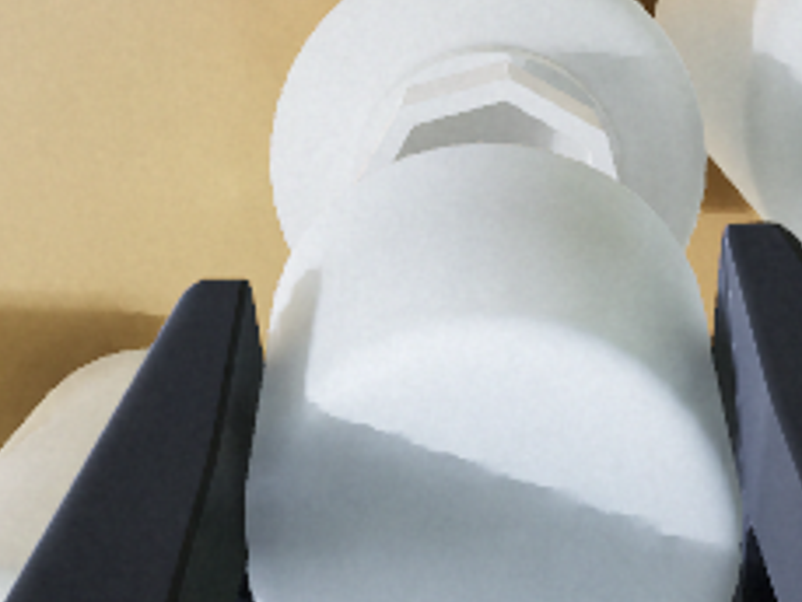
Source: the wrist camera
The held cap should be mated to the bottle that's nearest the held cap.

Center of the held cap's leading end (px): [486, 341]
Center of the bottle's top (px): [489, 221]
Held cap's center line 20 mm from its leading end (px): [491, 524]

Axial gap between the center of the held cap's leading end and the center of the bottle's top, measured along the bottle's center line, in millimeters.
Can't tell exactly when looking along the axis: about 19 to 35 mm. A look from the side would help.
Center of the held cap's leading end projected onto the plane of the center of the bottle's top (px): [485, 263]

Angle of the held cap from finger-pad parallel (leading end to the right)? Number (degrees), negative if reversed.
0.3

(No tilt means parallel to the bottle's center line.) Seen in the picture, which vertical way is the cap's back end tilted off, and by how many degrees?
Down, 14.7°

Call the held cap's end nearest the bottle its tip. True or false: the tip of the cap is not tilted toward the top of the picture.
False

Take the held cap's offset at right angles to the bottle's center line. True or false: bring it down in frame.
False
